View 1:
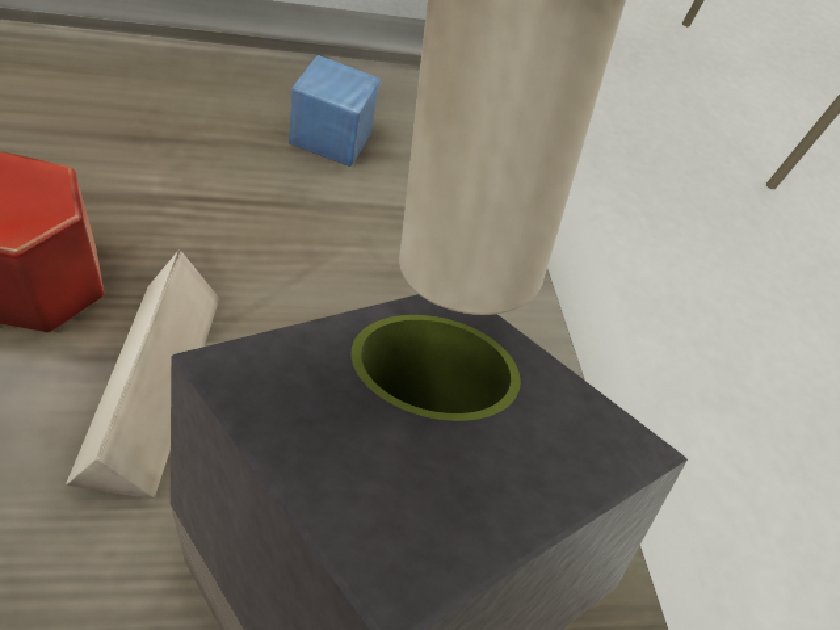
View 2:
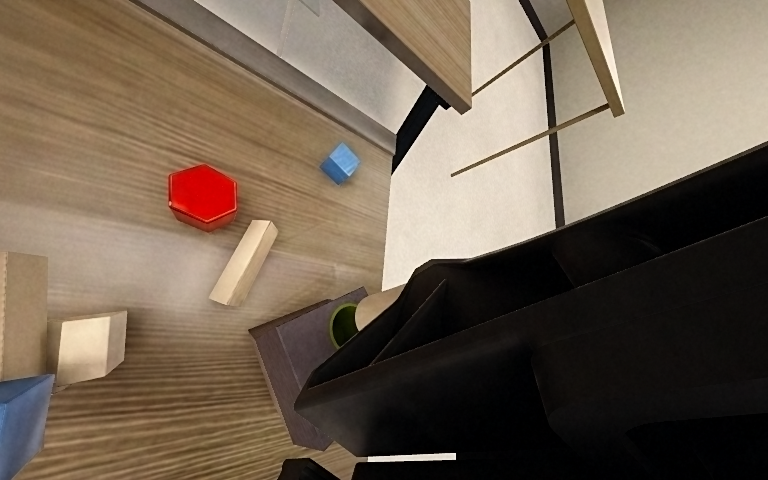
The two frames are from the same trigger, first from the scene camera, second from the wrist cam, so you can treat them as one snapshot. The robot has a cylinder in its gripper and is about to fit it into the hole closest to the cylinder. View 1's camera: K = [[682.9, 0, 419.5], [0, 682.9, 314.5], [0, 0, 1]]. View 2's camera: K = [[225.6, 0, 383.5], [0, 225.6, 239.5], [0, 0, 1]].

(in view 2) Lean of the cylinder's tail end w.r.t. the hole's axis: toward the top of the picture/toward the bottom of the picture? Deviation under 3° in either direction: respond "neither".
down
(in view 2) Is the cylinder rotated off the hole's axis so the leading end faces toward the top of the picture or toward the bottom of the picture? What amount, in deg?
6° up
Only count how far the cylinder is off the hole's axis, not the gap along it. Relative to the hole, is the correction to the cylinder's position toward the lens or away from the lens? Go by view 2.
Toward the lens
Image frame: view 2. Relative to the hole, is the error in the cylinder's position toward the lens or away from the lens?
Away from the lens
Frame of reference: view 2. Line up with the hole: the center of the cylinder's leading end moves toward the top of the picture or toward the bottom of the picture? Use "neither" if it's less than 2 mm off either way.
neither
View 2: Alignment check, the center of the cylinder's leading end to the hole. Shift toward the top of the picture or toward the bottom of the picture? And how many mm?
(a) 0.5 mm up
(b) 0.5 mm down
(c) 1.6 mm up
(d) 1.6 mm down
d
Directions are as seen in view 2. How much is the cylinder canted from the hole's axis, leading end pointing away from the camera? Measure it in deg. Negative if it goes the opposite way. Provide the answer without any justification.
10
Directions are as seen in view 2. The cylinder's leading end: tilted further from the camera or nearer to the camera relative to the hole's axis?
further
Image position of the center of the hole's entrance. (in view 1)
(436, 362)
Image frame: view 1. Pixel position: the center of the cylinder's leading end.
(471, 268)
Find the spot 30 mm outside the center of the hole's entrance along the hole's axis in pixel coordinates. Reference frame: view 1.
(469, 240)
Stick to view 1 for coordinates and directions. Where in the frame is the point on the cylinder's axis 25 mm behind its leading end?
(492, 160)
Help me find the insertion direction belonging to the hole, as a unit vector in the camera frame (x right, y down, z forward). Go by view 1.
[-0.20, 0.83, 0.52]
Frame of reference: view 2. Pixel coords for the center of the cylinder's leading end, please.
(373, 316)
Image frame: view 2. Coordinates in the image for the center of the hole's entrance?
(352, 328)
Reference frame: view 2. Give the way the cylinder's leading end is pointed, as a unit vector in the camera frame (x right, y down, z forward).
[-0.55, 0.36, 0.75]
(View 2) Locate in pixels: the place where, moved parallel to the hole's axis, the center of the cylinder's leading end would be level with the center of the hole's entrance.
(355, 324)
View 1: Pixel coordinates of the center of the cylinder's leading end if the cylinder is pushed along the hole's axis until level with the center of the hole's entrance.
(447, 355)
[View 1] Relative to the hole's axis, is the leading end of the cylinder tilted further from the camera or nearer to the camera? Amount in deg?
11° further
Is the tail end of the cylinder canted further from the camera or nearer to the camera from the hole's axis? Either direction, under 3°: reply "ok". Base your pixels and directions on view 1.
nearer
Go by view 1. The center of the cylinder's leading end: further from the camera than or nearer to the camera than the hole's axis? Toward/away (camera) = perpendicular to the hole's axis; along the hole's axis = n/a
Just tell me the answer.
further
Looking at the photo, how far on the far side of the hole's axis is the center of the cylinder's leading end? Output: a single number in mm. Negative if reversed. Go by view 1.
3.7
